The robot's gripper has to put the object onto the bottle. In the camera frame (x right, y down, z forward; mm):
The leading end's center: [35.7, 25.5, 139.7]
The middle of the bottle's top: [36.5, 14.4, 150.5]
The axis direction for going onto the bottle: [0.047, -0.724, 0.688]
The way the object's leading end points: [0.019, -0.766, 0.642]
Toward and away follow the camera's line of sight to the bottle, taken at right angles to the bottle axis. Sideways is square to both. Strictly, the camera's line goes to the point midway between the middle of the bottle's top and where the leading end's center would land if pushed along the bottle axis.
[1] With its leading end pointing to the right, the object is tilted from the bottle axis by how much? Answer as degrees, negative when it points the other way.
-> -1
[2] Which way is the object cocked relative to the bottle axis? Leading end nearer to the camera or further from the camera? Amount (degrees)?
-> Nearer, 4 deg
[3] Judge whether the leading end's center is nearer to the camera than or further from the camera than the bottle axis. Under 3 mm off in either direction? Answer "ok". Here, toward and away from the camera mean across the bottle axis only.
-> ok
